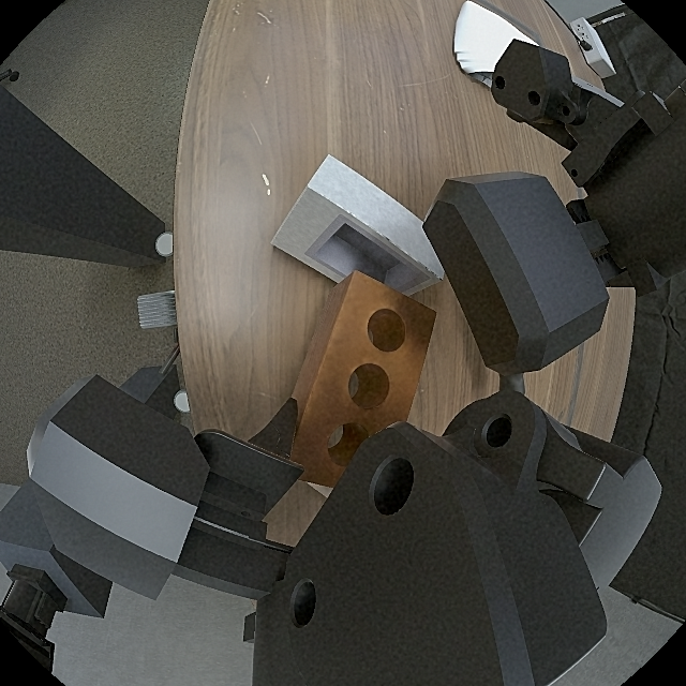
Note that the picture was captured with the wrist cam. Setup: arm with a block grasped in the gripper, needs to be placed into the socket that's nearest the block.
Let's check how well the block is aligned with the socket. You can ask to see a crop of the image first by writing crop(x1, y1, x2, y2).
crop(190, 160, 560, 530)
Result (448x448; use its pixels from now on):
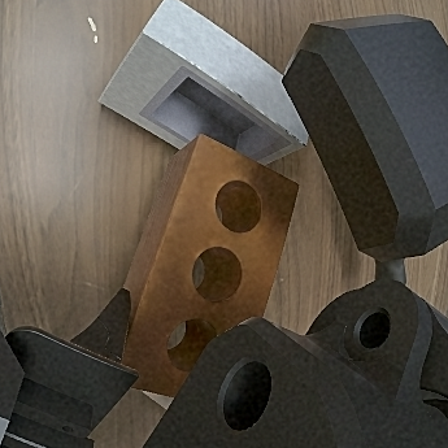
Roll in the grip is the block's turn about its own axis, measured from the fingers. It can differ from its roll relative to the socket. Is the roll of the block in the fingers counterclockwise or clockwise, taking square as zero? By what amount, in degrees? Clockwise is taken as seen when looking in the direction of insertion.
1° counterclockwise
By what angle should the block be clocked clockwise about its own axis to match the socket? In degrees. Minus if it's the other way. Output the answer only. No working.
+6
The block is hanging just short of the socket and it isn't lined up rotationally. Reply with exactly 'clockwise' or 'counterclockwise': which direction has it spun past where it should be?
counterclockwise
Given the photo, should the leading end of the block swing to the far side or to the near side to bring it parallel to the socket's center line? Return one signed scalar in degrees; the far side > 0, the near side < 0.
+9
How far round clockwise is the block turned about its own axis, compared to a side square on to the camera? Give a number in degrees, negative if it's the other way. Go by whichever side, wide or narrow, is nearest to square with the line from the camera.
+22
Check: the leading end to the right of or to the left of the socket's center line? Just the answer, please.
Right
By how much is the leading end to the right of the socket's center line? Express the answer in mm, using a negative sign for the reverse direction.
+15.5
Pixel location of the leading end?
[232, 169]
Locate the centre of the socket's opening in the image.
[212, 126]
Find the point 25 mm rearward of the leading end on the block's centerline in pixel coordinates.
[216, 220]
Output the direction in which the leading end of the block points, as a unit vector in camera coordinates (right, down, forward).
[0.32, -0.92, 0.21]
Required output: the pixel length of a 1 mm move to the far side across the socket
1.2
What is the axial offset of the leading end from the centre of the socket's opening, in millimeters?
19.5
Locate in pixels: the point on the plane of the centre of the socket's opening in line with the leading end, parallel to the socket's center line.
[242, 136]
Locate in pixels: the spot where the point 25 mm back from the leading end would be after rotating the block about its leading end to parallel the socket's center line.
[217, 217]
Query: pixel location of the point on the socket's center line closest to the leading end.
[200, 159]
